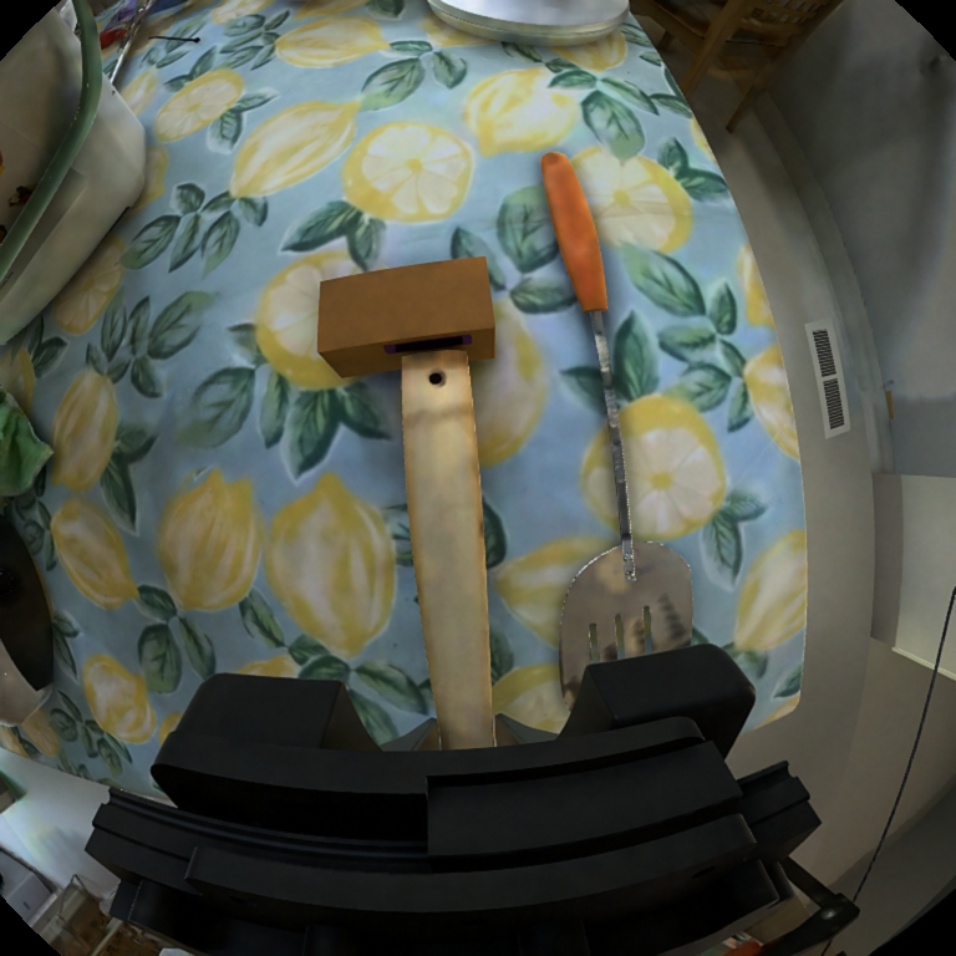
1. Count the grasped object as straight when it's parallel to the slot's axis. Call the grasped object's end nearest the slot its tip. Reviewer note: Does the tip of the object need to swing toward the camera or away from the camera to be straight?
The tip needs to swing 4° toward the camera.
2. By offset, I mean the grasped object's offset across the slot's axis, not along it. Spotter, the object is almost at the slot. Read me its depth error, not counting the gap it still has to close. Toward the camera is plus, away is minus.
-5.9 mm
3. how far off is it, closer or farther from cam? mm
farther, 5.9 mm
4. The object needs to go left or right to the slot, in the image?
Left
